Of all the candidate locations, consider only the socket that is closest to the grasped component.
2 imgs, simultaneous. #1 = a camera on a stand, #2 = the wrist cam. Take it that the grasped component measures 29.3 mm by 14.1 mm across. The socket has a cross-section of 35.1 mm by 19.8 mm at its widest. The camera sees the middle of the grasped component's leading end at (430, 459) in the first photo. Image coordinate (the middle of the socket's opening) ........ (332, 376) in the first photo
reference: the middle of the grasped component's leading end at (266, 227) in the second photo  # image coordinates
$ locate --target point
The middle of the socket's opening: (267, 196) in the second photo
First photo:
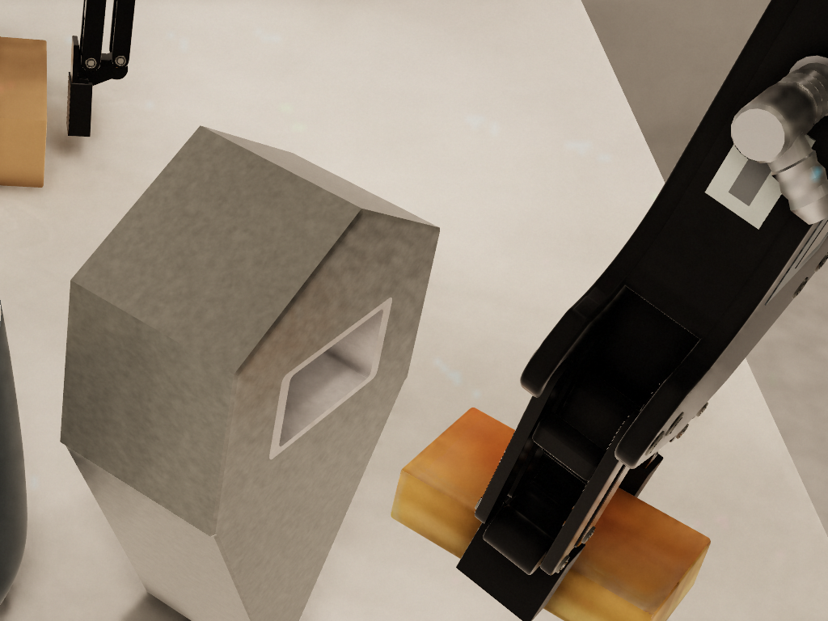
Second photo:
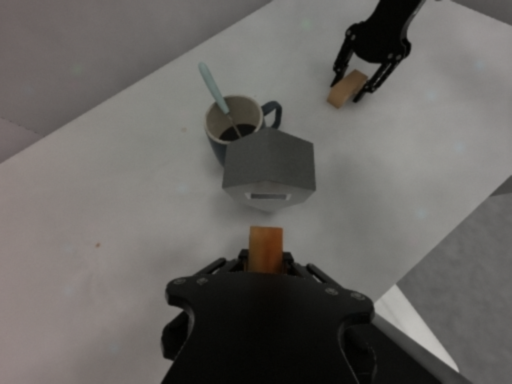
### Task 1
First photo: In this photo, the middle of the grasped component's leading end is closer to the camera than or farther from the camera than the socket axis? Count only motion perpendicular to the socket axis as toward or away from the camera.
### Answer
farther
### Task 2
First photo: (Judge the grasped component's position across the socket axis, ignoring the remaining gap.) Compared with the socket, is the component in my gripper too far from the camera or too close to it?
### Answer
It's too far from the camera.
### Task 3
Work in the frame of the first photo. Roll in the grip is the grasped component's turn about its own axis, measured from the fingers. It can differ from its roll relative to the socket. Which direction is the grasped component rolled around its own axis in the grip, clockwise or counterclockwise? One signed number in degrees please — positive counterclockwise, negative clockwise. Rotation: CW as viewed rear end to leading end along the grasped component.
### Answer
1
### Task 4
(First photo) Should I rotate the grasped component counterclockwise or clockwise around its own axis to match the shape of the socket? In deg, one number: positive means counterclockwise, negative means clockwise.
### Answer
0
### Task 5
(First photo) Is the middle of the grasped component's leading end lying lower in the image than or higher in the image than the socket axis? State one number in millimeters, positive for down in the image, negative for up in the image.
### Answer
5
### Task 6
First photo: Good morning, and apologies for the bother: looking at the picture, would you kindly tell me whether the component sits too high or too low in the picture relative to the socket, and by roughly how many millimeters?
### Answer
Too low, by 5 mm
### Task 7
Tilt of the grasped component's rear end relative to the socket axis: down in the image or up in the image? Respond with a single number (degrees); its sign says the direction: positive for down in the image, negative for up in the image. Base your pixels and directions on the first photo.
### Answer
0
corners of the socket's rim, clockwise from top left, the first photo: (290, 377), (384, 307), (369, 376), (278, 448)
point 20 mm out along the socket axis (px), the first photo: (407, 419)
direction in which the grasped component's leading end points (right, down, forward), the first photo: [-0.82, -0.44, 0.35]
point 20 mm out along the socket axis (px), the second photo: (267, 218)
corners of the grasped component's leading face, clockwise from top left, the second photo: (249, 225), (283, 227), (281, 228), (251, 226)
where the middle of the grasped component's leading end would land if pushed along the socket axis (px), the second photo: (267, 198)
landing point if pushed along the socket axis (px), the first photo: (326, 400)
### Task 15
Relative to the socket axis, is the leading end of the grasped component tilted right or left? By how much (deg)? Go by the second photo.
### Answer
0 degrees
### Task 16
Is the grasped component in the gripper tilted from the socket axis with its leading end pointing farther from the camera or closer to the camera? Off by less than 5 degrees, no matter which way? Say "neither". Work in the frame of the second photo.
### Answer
neither
